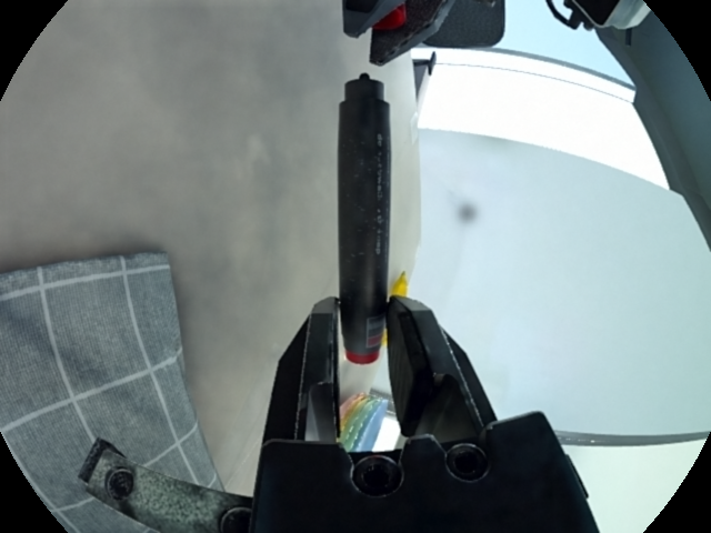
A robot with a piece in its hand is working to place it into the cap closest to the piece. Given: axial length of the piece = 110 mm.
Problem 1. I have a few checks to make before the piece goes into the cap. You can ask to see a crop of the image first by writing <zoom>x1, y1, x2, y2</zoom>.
<zoom>230, 0, 480, 250</zoom>
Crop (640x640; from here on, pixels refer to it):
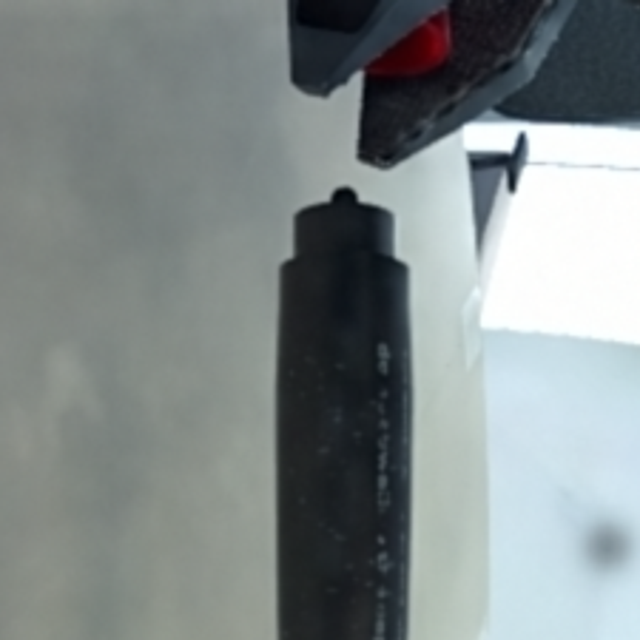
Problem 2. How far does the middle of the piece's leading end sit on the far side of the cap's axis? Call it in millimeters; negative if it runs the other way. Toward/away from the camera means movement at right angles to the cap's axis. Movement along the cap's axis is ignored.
3
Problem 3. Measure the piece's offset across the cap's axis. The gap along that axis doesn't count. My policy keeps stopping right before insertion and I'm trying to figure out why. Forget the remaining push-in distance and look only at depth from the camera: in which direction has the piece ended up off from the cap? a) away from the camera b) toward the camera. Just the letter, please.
a
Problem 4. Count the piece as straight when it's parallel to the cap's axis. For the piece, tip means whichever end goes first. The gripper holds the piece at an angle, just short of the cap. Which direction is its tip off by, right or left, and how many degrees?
Left, 5 degrees
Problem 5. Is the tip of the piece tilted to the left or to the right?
The tip is tilted to the left.
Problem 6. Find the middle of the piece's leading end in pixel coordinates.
(344, 186)
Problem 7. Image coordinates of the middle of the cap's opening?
(383, 43)
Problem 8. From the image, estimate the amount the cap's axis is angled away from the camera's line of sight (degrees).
54
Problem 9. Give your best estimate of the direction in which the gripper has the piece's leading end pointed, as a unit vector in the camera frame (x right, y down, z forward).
[0.00, -0.96, -0.29]
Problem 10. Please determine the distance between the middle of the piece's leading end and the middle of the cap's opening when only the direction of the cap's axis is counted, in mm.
24
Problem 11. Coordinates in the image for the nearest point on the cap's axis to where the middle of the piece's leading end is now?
(370, 179)
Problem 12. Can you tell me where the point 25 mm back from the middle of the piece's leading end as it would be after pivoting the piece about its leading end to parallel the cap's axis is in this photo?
(328, 353)
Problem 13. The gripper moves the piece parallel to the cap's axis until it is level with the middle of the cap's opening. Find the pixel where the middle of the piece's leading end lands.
(358, 53)
